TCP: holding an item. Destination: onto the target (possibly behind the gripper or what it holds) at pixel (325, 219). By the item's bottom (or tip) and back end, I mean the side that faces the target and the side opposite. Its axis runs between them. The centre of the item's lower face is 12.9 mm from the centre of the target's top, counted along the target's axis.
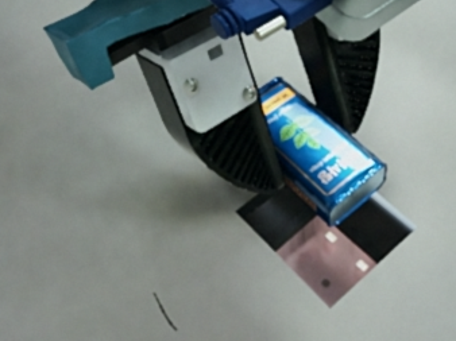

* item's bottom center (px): (304, 159)
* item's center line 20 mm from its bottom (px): (303, 136)
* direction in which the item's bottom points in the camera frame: [-0.03, 0.62, 0.78]
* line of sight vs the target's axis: 29 degrees
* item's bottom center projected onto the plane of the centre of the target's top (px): (305, 172)
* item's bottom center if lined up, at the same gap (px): (325, 206)
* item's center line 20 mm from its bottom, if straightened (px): (303, 135)

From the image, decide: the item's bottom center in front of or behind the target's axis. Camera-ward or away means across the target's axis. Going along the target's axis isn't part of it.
behind

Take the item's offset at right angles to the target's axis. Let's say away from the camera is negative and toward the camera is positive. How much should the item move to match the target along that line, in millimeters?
+28.6 mm

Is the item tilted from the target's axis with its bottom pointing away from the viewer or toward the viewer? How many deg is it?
0 degrees
